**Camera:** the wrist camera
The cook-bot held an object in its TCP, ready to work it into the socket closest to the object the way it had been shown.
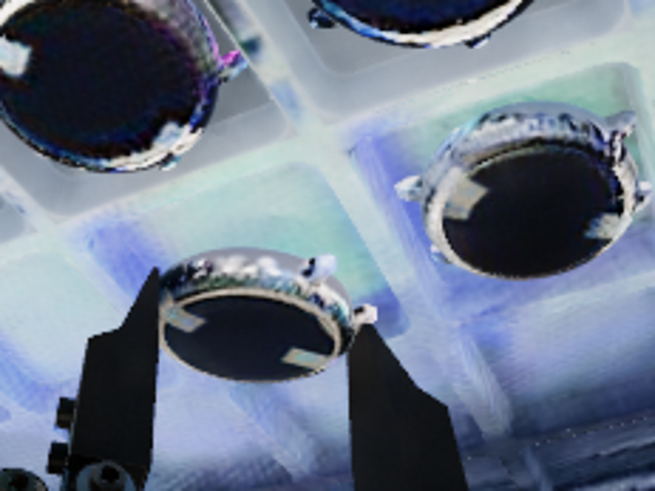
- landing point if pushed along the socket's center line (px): (254, 288)

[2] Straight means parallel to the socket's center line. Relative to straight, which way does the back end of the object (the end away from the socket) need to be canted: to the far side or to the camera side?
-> Camera side
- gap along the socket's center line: 2.2 mm
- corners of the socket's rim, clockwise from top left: (69, 236), (312, 156), (419, 333), (210, 380)
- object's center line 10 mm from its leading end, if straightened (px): (249, 332)
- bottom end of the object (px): (253, 296)
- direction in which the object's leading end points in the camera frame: [0.04, -0.79, 0.61]

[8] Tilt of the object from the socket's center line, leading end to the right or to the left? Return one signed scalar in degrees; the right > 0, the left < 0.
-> -1.2
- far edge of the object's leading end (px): (248, 341)
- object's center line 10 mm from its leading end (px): (250, 334)
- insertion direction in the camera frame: [0.05, -0.73, 0.68]
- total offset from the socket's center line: 0.4 mm
